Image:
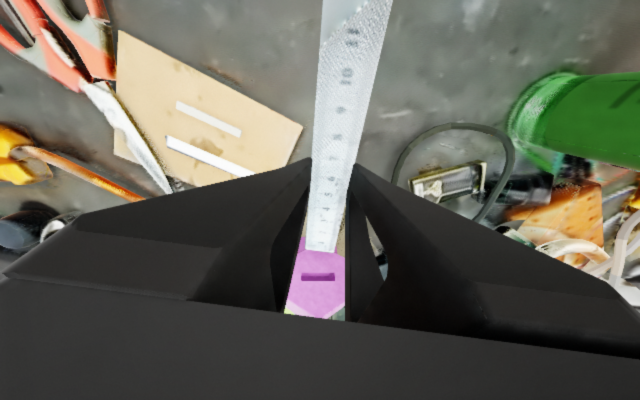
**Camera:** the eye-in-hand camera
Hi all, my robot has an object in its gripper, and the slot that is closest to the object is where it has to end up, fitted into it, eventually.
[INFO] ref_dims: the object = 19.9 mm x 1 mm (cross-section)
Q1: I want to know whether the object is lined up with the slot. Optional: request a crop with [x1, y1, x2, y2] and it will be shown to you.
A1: [240, 150, 380, 290]
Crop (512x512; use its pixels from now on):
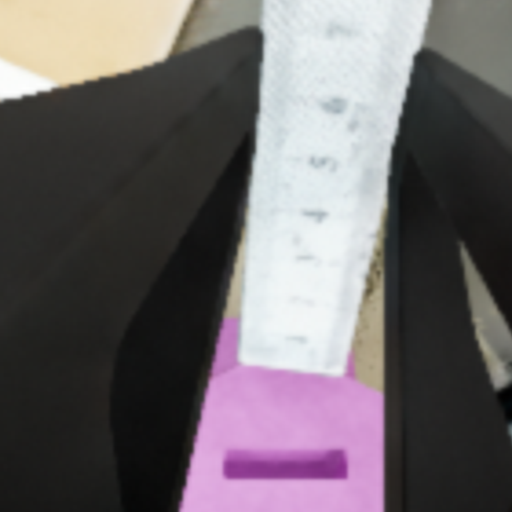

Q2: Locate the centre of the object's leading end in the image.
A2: x=289, y=370

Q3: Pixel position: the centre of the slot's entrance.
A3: x=285, y=463

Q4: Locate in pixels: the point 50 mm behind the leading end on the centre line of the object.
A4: x=322, y=164

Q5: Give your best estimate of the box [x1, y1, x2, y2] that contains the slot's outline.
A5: [222, 448, 348, 479]

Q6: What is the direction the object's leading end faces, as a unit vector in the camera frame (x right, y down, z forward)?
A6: [-0.09, 0.74, 0.66]

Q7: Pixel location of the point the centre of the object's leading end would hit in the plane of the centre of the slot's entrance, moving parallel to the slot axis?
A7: x=281, y=416

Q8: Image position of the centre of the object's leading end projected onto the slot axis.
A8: x=295, y=422

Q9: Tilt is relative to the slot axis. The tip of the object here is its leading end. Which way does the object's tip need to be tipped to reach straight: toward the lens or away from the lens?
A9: Away from the lens, by 9°.

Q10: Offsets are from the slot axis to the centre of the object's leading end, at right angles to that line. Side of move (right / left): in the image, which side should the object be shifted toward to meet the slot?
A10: Right

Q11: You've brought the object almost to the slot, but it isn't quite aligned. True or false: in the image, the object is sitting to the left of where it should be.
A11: True

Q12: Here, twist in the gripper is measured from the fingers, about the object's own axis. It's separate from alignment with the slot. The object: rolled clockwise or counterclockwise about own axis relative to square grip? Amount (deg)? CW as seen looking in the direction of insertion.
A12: counterclockwise, 1°

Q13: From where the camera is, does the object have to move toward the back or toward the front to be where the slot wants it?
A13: front

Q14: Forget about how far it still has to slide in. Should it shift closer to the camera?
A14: Yes

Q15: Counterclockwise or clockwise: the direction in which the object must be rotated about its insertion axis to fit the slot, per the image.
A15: counterclockwise

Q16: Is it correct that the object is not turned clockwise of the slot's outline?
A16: No

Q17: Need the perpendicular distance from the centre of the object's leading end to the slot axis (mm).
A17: 9.7 mm
